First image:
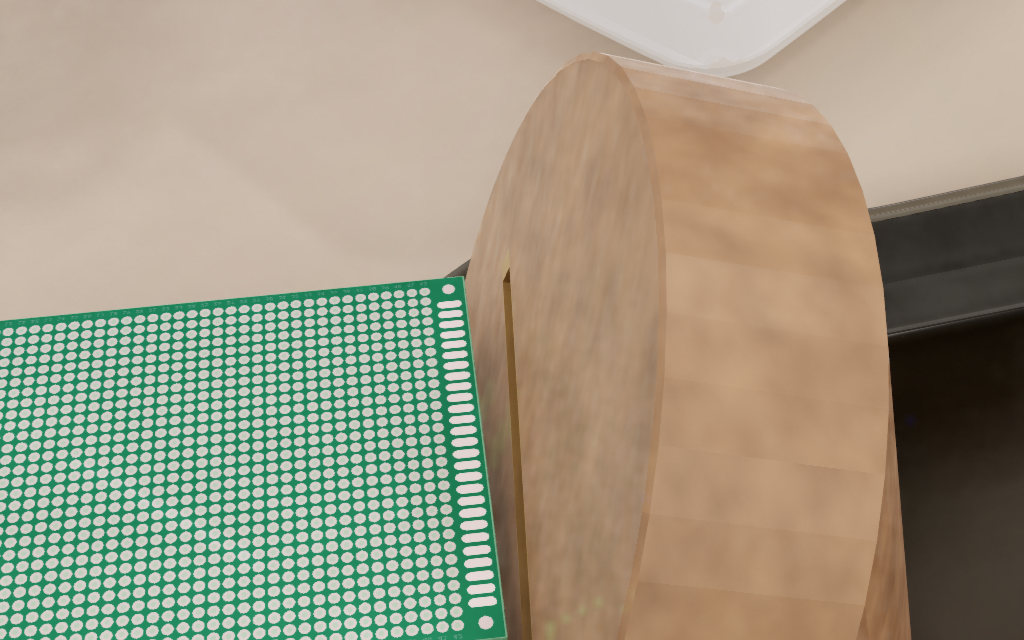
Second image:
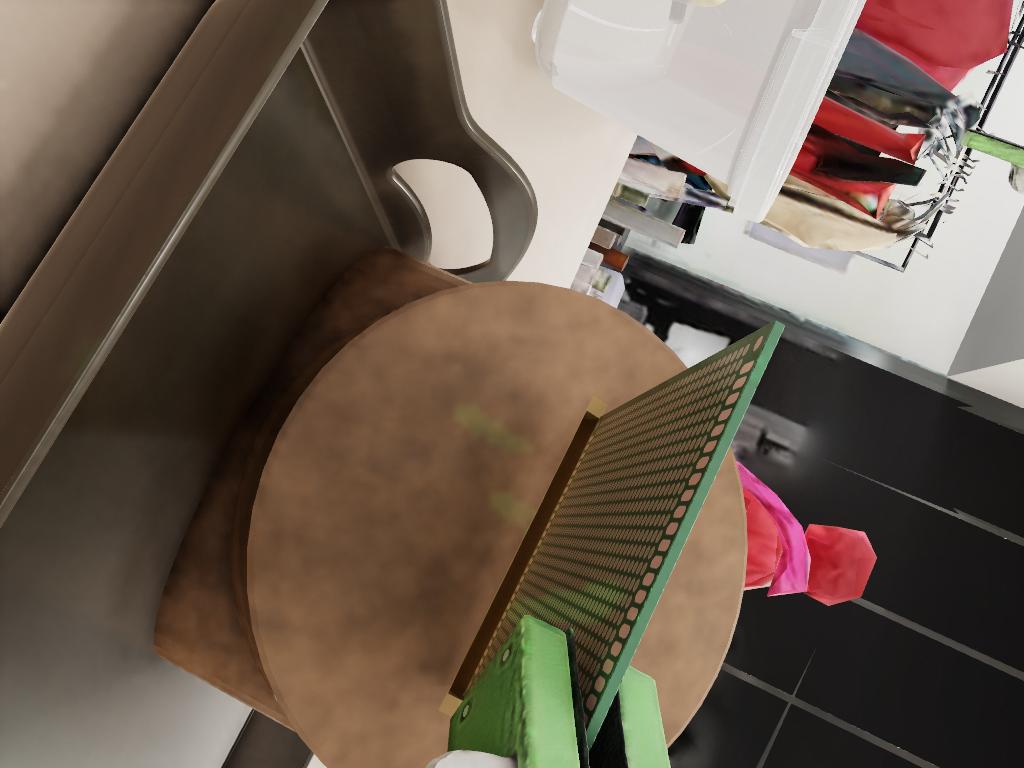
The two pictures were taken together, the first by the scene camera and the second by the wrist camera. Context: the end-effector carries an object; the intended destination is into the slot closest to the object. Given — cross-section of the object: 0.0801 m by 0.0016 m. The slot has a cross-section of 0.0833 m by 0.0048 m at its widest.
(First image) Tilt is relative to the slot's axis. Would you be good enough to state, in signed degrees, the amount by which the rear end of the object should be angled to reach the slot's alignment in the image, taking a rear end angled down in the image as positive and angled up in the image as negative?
-13°
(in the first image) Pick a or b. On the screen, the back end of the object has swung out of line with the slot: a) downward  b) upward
a
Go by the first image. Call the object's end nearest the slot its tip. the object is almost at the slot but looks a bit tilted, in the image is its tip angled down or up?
its tip is angled up.
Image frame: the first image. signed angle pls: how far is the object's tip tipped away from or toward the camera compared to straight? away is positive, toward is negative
-12°
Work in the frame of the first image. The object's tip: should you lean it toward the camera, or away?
away
